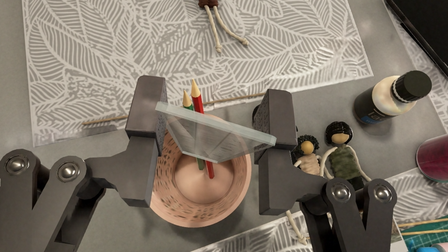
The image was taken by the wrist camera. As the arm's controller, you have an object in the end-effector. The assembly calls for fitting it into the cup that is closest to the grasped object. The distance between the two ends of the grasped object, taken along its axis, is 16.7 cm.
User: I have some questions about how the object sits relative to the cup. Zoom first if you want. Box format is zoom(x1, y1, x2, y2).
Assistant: zoom(100, 50, 300, 250)
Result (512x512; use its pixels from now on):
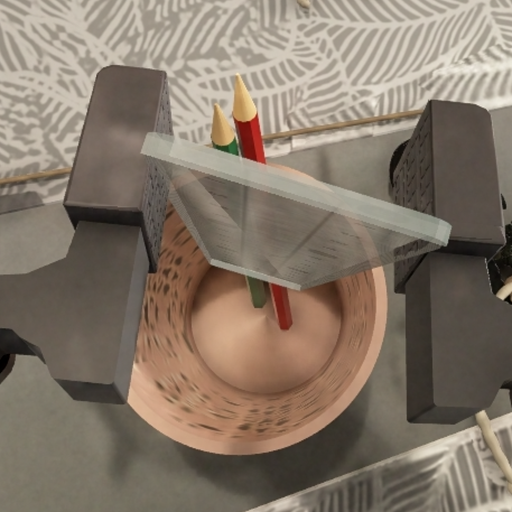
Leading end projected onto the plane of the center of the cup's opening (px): (256, 275)
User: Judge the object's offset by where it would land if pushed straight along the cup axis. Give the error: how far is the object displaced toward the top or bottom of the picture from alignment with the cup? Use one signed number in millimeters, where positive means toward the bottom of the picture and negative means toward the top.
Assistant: -8.2 mm
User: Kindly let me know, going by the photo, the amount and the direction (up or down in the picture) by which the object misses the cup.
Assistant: Up, 8.2 mm
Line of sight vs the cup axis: 7°
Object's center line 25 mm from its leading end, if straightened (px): (248, 266)
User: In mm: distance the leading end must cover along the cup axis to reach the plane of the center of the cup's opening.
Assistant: Unclear when looking along the axis: probably 0 to 22 mm. A look from the side would help.
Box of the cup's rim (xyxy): [106, 173, 376, 443]
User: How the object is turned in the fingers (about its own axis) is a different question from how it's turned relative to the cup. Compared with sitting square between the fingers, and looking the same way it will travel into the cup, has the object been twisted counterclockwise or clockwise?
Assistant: clockwise
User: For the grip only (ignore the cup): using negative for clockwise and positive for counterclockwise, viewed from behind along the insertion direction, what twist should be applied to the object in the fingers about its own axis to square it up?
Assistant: 12°
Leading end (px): (255, 275)
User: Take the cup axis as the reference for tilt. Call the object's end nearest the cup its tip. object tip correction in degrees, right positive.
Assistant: 6
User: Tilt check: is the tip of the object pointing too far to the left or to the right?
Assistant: left
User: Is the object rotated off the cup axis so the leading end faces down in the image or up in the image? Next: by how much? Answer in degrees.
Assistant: Up, 3°
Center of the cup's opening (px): (241, 301)
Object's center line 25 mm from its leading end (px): (257, 271)
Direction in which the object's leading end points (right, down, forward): [-0.11, 0.16, 0.98]
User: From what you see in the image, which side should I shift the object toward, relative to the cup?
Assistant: The left
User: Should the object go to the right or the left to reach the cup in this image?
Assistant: The left
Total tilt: 7°
